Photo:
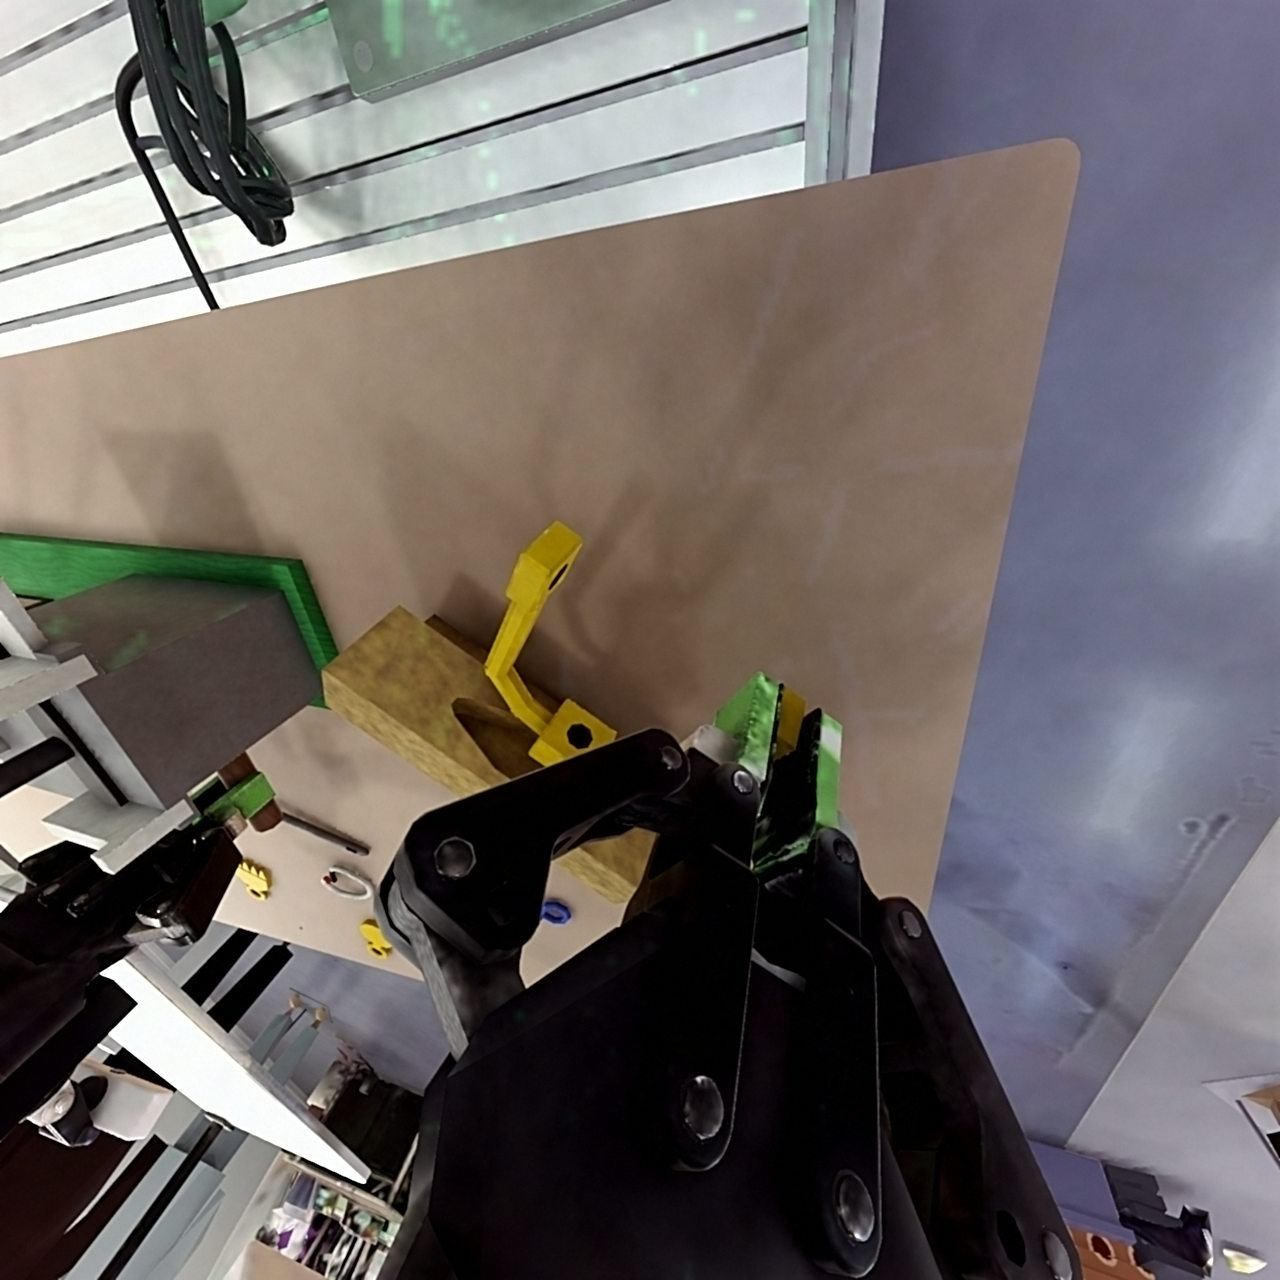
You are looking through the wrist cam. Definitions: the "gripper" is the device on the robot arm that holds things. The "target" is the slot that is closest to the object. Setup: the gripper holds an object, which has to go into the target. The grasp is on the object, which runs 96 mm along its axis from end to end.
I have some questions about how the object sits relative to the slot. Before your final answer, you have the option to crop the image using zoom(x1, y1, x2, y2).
zoom(300, 540, 660, 900)
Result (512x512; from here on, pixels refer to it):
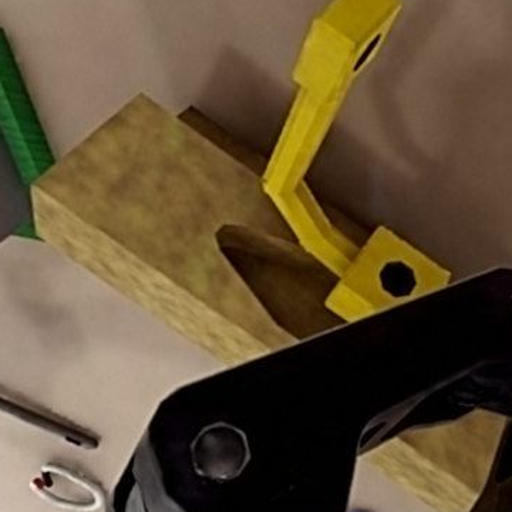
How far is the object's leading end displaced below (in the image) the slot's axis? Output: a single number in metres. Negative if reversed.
-0.005
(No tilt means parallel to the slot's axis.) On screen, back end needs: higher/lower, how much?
Lower, 3°
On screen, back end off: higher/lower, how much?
Higher, 3°
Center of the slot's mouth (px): [337, 313]
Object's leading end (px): [379, 298]
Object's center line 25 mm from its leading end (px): [409, 266]
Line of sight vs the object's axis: 28°
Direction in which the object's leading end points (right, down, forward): [-0.43, 0.51, 0.74]
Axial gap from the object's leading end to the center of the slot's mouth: 0.003 m
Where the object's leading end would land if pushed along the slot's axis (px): [376, 302]
